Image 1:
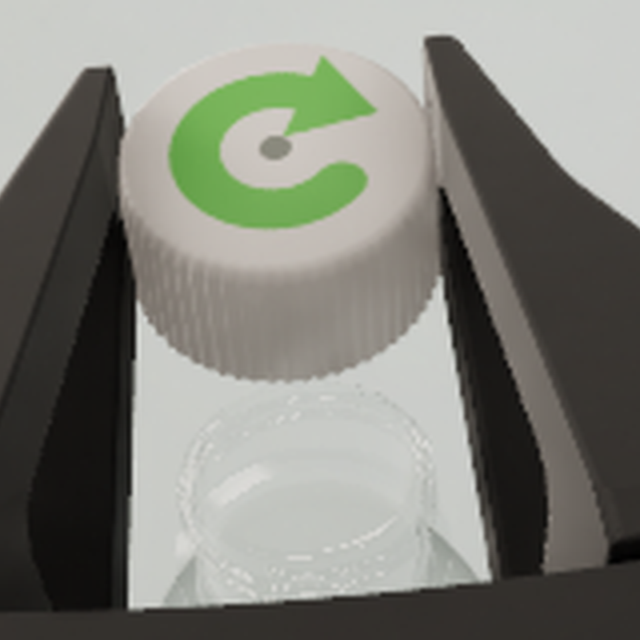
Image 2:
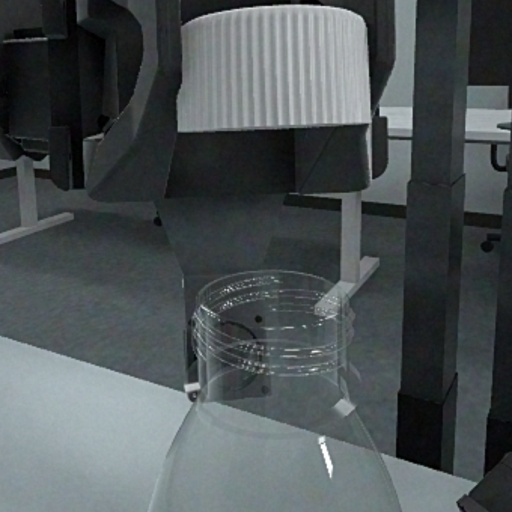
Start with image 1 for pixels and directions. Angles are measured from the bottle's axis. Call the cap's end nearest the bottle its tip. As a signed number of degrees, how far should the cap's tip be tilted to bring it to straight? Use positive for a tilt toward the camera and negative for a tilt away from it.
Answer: +8°
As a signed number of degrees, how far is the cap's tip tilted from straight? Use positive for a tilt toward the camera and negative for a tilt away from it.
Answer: -8°
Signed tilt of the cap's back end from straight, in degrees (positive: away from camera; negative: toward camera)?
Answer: -8°
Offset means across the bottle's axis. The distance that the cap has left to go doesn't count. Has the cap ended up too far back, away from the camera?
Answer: Yes
